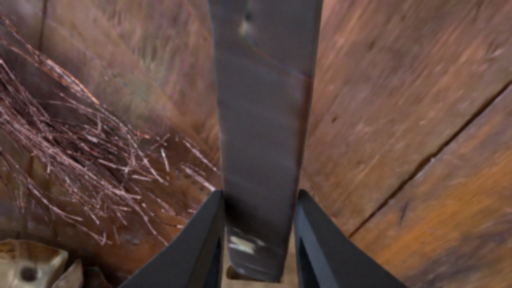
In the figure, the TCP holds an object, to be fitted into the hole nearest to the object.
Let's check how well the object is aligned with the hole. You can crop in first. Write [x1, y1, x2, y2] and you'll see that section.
[90, 18, 360, 288]
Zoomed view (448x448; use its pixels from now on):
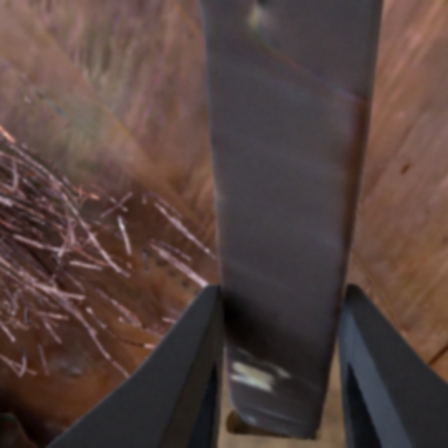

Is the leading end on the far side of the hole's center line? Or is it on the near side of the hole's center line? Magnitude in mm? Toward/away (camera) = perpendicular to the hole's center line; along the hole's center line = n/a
12.9 mm to the near side

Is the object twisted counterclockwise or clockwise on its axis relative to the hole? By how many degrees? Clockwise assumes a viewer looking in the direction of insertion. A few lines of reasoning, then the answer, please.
Across its leading end, its midline runs from (245, 418) to (302, 436)
Matched to the hole, that would run from (244, 425) to (303, 429)
So it's rolled about 13° clockwise
Answer: 13° clockwise

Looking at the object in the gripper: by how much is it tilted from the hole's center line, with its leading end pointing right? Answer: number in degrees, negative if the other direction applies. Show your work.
Leading end at (273, 427)
50 mm back along its center line: (276, 304)
If it were straight, that would be at (278, 283)
The difference has a component of 0.8 px left
At about 5.07 px/mm, that's 0.8 / 5.07 = 0.2 mm
Its back end leans asin(0.2 / 50) = 0° that way
Answer: 0

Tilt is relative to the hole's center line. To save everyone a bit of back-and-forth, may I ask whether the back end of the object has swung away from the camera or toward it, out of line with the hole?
Toward

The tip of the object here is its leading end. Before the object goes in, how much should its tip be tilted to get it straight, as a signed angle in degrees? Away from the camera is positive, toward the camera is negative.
-6°
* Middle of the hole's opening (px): (274, 424)
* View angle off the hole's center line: 33°
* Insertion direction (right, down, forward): [-0.02, 0.81, 0.59]
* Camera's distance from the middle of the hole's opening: 17.5 cm
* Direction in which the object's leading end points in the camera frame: [-0.01, 0.74, 0.67]
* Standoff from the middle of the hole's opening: 18.7 mm
